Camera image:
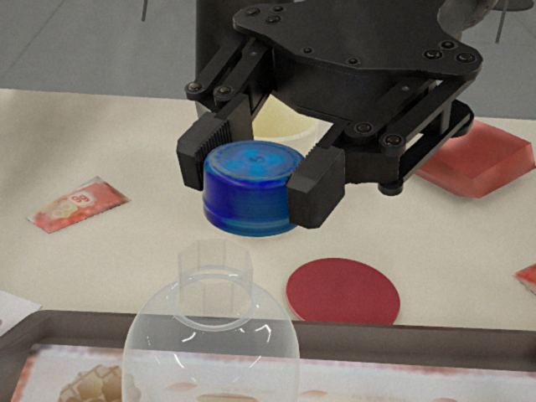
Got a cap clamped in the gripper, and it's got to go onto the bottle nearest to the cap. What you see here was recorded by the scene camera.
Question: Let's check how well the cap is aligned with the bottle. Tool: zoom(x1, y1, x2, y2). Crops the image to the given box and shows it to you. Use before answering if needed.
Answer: zoom(110, 110, 390, 390)
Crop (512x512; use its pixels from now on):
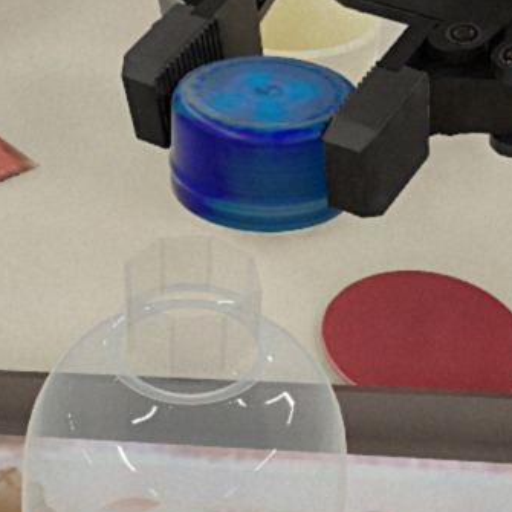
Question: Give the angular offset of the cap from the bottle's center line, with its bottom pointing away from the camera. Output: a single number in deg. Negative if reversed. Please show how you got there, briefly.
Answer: If it were straight, the cap would be seen about 55° from end-on
It's seen about 60° from end-on
Its top leans 60 - 55 = 5° farther from the camera, so its bottom points closer to the camera
Answer: -5
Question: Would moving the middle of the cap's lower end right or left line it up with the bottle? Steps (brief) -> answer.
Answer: Bottom at (264, 183), bottle at (192, 276)
Gap along the axis ≈ 25.3 mm
Pushed straight on, it lands at (256, 298)
Its miss has a component of 65.4 px right
Scale that way ≈ 5.53 px/mm
Offset = 65.4 / 5.53 = 11.8 mm
Answer: left
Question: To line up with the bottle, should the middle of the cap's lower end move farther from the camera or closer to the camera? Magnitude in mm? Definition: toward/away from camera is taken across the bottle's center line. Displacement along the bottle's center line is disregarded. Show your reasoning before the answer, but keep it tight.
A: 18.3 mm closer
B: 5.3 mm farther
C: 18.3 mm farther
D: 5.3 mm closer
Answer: Bottom at (264, 183), bottle at (192, 276)
Gap along the axis ≈ 25.3 mm
Pushed straight on, it lands at (256, 298)
Its miss has a component of 19.1 px closer to the camera
Scale that way ≈ 3.58 px/mm
Offset = 19.1 / 3.58 = 5.3 mm
Answer: B
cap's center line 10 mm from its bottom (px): (266, 130)
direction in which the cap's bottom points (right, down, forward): [-0.04, 0.87, 0.49]
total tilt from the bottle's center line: 5 degrees
